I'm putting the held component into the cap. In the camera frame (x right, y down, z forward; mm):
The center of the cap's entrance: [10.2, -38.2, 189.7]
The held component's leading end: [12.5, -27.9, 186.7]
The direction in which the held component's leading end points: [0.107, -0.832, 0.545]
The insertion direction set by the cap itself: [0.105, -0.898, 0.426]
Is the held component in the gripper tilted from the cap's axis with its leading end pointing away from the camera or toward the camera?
away
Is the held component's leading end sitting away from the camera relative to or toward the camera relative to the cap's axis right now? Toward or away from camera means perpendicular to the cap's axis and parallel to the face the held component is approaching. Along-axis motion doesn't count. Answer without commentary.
away
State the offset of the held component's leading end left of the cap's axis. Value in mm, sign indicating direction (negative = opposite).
-3.3
